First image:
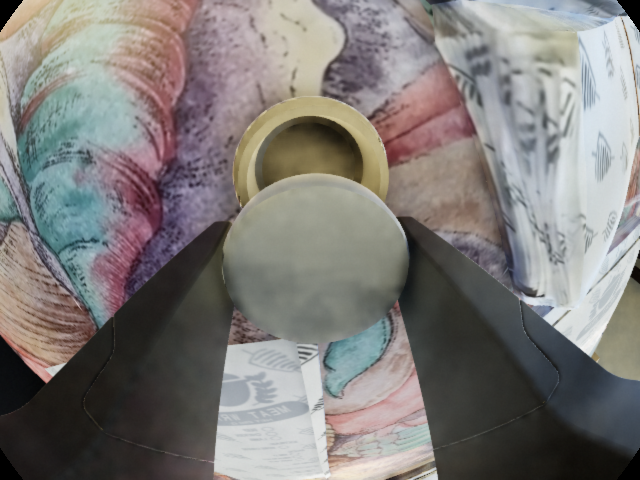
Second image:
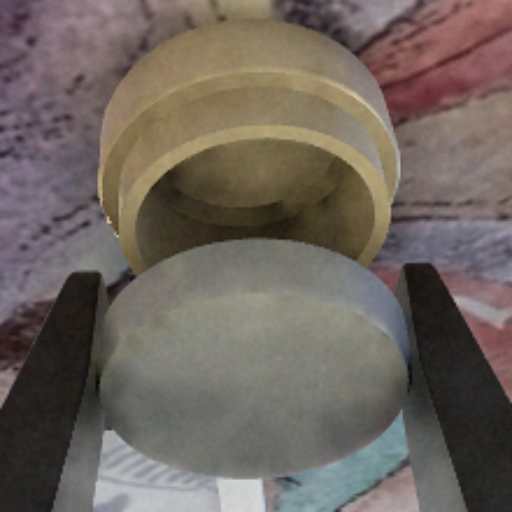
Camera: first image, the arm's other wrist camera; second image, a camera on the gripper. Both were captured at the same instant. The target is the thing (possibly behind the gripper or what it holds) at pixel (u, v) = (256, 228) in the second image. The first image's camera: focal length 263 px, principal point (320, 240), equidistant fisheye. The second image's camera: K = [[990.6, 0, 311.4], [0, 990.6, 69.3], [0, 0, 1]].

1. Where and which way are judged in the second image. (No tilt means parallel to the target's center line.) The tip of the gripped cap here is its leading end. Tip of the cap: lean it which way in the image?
Left
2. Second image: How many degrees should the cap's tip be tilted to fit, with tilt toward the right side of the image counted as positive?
-3°
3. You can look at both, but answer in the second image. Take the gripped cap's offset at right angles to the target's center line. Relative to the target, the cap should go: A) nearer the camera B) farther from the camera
A
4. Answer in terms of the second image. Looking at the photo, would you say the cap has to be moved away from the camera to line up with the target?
No
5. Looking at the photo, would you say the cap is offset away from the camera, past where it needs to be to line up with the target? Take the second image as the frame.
Yes
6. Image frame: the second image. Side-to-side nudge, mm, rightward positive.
1.7 mm
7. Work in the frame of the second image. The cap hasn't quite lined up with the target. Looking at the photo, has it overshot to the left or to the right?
It has overshot to the left.
